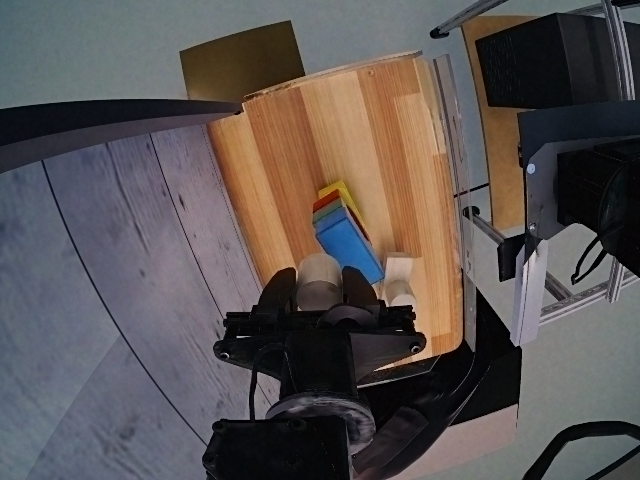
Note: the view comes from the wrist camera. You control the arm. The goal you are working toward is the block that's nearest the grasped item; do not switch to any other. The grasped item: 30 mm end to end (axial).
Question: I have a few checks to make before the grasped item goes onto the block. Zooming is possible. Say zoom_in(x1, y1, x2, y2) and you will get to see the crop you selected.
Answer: zoom_in(210, 90, 450, 330)
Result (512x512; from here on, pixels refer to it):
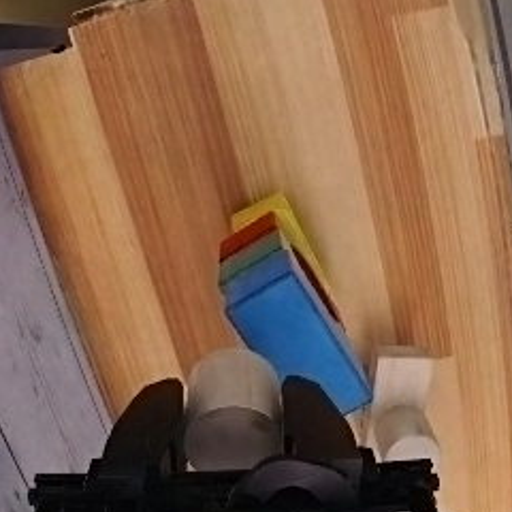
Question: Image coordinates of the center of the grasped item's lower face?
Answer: [233, 385]
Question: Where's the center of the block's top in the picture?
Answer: [302, 358]
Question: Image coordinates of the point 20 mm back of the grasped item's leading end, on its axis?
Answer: [233, 424]
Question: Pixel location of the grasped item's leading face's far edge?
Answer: [237, 421]
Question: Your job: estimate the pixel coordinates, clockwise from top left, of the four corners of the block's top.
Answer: [222, 312], [293, 270], [375, 401], [308, 437]
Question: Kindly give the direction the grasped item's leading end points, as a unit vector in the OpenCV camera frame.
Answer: [0.00, -0.48, 0.88]
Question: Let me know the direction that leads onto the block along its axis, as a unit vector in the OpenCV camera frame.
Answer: [0.01, -0.39, 0.92]
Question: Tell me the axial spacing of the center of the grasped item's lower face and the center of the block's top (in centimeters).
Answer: 2.8
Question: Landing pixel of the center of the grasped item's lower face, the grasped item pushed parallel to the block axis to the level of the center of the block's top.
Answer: [233, 347]
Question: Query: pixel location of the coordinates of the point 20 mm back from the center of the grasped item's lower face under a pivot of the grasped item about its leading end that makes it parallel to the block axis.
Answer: [232, 418]
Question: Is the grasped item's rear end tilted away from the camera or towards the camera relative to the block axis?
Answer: Away
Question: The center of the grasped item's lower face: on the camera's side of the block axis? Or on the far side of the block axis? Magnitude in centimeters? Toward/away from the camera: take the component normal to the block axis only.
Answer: 0.7 cm to the camera's side
